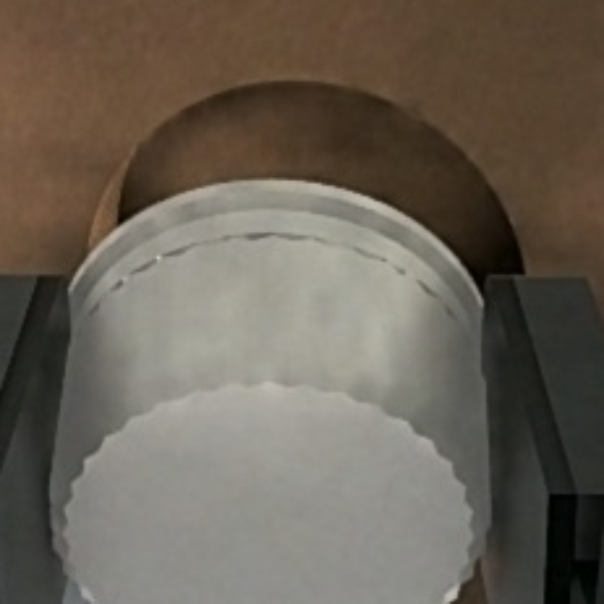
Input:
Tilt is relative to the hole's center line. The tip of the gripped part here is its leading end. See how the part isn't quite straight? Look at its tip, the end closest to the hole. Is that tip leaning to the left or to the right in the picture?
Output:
Left
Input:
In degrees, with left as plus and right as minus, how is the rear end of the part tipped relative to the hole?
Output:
-13°
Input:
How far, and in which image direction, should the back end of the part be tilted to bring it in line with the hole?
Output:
13° to the left
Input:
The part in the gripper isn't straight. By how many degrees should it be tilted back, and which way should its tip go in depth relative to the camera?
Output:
14°, tip away from the camera
